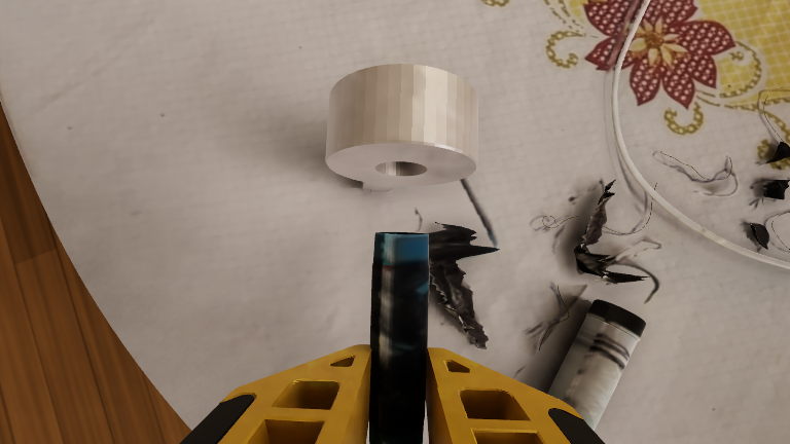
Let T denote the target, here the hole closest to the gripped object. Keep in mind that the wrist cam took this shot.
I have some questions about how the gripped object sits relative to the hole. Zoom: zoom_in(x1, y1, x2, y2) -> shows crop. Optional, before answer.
zoom_in(180, 4, 620, 444)
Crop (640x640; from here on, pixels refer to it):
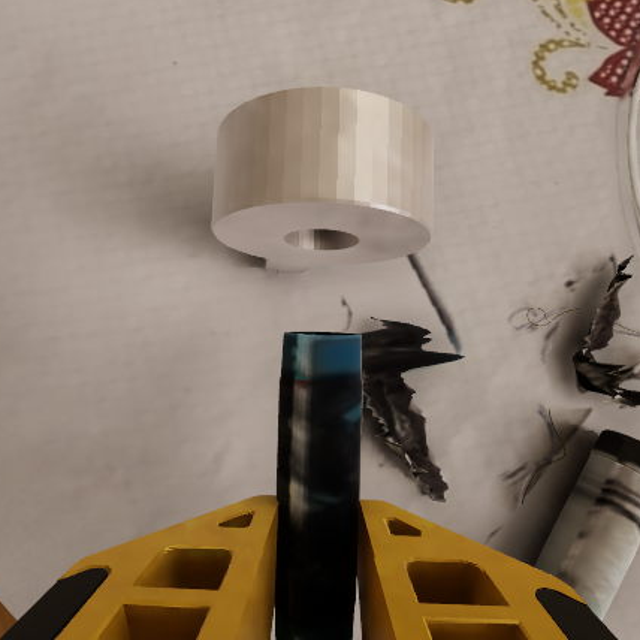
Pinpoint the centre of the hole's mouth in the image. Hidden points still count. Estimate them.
[321, 240]
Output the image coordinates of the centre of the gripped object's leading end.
[322, 333]
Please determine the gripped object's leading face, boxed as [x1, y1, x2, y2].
[283, 331, 361, 335]
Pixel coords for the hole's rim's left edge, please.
[283, 239]
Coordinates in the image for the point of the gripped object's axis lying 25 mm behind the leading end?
[318, 464]
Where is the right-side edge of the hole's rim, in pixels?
[359, 241]
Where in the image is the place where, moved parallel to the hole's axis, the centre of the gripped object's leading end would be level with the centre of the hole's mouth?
[326, 219]
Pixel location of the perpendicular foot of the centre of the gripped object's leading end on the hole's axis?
[318, 338]
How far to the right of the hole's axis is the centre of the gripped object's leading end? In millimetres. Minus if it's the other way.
0.9
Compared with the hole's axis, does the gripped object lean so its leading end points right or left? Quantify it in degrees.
0°
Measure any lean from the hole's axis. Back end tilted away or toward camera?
away
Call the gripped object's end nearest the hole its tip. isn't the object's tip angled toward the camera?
yes
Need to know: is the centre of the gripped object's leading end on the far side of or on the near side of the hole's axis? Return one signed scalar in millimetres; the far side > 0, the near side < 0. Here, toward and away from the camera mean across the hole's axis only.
-14.5
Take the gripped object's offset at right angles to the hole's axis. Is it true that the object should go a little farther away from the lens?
Yes
